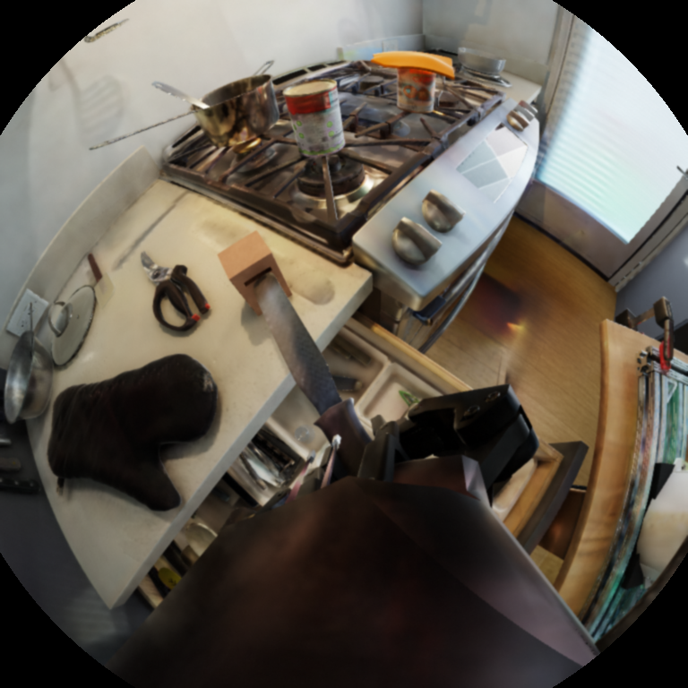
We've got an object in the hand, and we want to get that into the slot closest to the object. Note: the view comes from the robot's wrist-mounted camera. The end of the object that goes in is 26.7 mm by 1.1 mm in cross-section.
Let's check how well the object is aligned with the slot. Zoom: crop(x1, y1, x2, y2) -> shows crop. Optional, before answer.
crop(230, 230, 340, 340)
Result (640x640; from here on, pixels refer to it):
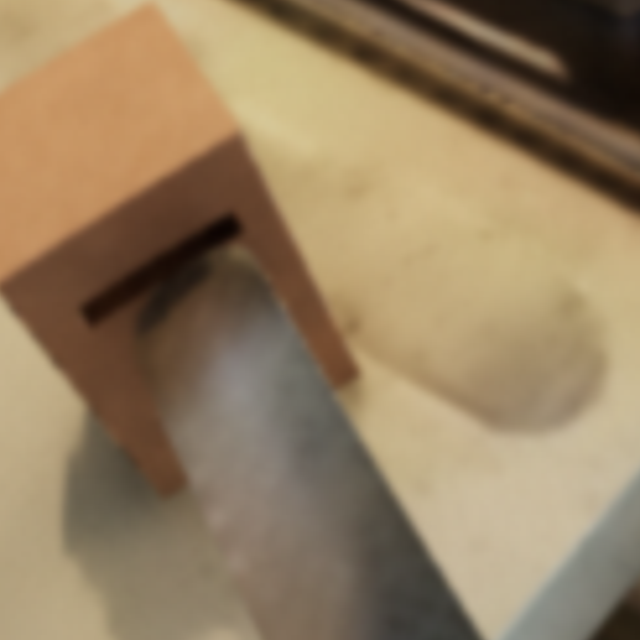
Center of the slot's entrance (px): (159, 268)
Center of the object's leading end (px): (175, 274)
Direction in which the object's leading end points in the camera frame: [-0.49, -0.71, 0.51]
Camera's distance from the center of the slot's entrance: 28.1 cm
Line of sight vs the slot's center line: 48°
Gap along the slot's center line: 1.7 mm
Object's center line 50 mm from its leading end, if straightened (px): (301, 482)
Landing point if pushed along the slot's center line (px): (171, 268)

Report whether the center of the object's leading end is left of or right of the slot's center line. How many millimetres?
Right, 1.8 mm

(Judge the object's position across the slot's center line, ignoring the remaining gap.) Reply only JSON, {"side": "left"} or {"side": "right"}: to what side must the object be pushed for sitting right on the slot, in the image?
{"side": "left"}

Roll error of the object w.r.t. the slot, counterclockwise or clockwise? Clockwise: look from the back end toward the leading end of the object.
Counterclockwise

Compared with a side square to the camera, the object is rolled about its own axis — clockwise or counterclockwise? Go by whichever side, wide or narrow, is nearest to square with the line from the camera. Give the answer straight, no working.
Counterclockwise

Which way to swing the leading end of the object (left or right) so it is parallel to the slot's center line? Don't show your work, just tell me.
Left

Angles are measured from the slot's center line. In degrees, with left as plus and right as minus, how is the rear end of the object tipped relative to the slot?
+2°

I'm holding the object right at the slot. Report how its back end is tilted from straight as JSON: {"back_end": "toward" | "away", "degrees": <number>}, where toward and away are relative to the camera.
{"back_end": "toward", "degrees": 10}
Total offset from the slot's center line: 2.4 mm
